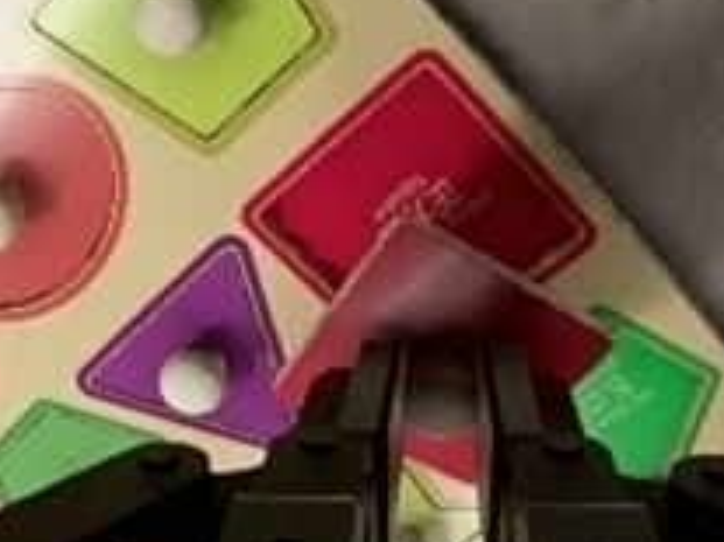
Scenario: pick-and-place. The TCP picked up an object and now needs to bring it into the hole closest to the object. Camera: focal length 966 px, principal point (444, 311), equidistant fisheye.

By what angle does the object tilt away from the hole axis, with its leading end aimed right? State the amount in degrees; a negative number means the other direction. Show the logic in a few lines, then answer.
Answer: Leading end at (441, 357)
10 mm back along its center line: (440, 397)
If it were straight, that would be at (440, 389)
The difference has a component of 0.6 px right
At about 6.28 px/mm, that's 0.6 / 6.28 = 0.1 mm
Its back end leans asin(0.1 / 10) = 1° that way, so its leading end points left
=> -1
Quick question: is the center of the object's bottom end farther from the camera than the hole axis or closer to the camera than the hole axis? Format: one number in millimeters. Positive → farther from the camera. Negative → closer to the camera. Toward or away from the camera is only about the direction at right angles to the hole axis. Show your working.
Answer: Leading end at (441, 357), hole at (418, 225)
Gap along the axis ≈ 23.4 mm
Pushed straight in, it lands at (443, 292)
Its miss has a component of 65.9 px farther from the camera
Scale that way ≈ 4.86 px/mm
Offset = 65.9 / 4.86 = 13.6 mm
=> +13.6
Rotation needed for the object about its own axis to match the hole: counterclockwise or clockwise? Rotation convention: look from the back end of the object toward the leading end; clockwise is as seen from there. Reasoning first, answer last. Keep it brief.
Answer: Across its leading end, its midline runs from (332, 300) to (541, 408)
Matched to the hole, that would run from (352, 280) to (520, 424)
So it's rolled about 15° counterclockwise
=> clockwise
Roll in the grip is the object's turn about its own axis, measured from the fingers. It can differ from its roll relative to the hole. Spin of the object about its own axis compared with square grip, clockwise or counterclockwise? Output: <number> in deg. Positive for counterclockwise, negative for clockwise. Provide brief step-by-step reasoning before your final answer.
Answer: Across its leading end, its midline runs from (332, 300) to (541, 408)
Square in the fingers, that would run from (316, 353) to (566, 359)
So it's rolled about 32° clockwise
=> -32
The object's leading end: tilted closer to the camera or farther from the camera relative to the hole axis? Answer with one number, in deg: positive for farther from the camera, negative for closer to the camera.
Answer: -9
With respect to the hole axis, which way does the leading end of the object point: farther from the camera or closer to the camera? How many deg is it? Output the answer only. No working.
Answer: closer, 9 degrees
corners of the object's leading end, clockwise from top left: (402, 207), (618, 330), (473, 476), (272, 381)
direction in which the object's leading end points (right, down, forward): [0.01, -0.61, 0.79]
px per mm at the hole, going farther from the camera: 5.0
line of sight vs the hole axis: 24 degrees
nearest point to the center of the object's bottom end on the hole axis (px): (413, 283)
